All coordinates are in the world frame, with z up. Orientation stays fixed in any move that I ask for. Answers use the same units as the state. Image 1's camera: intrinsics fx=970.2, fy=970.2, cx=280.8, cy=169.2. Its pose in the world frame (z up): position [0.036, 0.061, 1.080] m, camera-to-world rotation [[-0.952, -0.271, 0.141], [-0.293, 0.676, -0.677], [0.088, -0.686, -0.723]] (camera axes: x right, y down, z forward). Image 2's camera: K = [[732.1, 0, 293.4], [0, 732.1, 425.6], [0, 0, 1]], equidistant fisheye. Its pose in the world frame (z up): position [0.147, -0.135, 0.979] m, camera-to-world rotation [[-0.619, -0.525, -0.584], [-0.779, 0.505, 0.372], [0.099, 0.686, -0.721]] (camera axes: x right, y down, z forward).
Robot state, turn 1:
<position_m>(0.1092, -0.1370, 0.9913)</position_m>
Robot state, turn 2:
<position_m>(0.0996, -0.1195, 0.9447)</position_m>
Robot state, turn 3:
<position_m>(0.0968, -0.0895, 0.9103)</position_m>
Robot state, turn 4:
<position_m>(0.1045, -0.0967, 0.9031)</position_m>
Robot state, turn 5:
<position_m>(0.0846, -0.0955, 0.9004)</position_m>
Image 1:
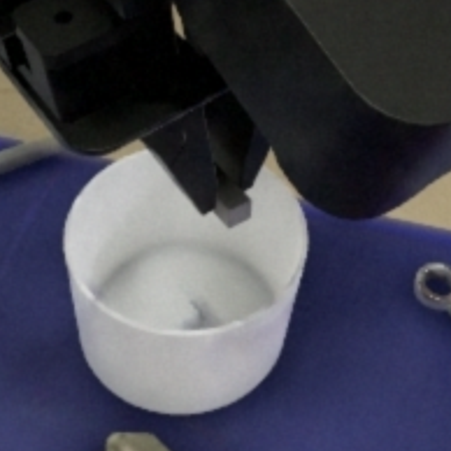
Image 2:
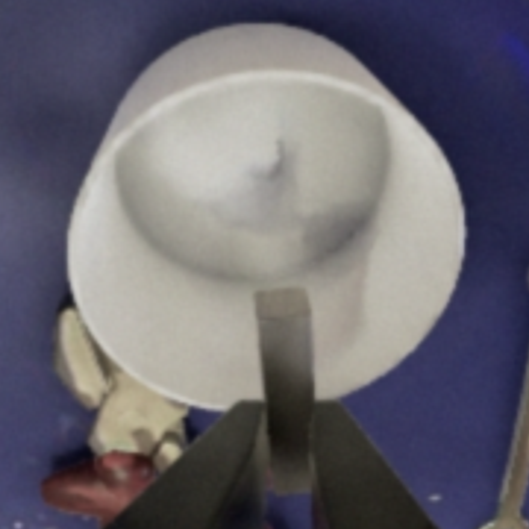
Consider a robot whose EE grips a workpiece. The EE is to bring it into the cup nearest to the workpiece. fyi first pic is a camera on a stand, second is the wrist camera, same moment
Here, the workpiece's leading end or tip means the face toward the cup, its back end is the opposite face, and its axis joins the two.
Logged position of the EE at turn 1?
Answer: (0.1092, -0.1370, 0.9913)
